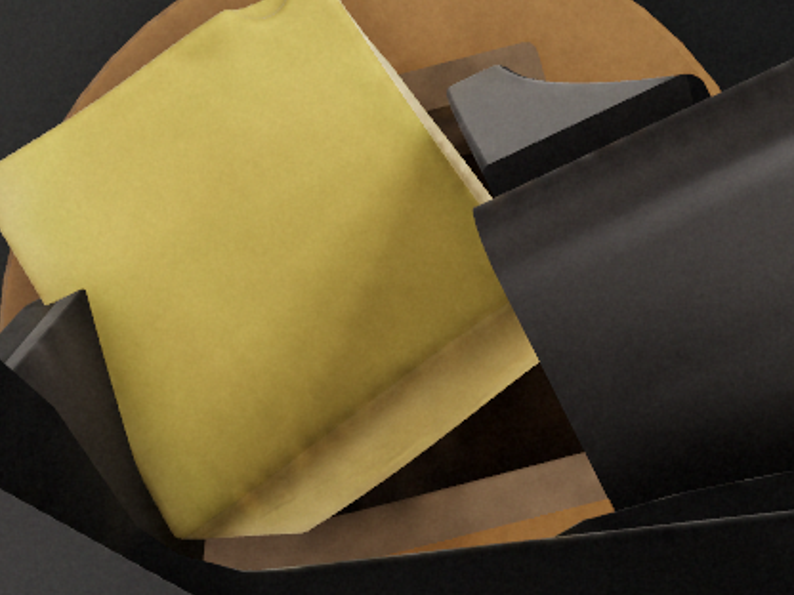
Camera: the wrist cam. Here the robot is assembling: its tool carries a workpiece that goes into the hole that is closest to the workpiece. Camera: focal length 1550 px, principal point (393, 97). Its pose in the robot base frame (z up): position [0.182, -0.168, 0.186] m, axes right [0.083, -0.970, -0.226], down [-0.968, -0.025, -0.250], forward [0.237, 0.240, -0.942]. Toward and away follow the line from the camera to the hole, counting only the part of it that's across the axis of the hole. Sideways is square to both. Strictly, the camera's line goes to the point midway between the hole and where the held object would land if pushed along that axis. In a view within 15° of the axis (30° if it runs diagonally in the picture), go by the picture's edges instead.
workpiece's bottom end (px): (348, 291)
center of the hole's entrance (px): (371, 308)
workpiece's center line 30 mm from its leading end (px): (257, 242)
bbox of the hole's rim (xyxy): [168, 83, 597, 540]
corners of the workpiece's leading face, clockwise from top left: (125, 253), (389, 58), (589, 331), (304, 540)
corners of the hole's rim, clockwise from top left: (168, 177), (503, 83), (597, 453), (233, 540)
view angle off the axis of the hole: 16 degrees
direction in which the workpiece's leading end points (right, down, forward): [0.22, 0.25, 0.94]
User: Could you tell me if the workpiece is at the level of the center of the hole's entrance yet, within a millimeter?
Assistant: yes
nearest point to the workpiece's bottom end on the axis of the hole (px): (370, 307)
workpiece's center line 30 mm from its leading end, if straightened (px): (254, 242)
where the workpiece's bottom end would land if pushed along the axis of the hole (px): (350, 291)
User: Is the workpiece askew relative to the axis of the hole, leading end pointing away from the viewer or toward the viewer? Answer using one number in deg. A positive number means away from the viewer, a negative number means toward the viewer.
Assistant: 0
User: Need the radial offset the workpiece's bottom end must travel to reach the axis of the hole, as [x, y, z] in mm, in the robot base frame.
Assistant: [-1.5, -2.3, 0.0]
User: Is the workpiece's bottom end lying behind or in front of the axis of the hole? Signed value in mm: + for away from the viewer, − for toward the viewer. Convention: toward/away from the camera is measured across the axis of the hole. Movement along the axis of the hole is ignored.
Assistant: 2.7
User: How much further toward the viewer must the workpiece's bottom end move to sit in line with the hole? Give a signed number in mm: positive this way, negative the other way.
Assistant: 2.7
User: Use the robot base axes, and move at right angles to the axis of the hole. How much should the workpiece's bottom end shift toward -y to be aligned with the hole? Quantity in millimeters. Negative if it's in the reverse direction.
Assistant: 2.3
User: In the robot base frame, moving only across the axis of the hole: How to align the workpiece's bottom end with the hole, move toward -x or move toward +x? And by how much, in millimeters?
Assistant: -x, 1.5 mm
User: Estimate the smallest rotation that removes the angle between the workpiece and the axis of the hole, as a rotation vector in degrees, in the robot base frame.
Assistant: [0, 0, 0]
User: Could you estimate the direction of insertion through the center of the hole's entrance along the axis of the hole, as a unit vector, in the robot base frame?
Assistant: [0.00, 0.00, -1.00]
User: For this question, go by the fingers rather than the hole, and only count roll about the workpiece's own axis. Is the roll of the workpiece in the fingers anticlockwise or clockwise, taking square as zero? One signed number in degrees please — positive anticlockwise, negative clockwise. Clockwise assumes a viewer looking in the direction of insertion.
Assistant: 12
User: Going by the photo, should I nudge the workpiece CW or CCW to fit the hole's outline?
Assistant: Nudge it 22° CW.
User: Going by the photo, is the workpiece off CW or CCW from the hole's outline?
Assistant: It's off 22° CCW.
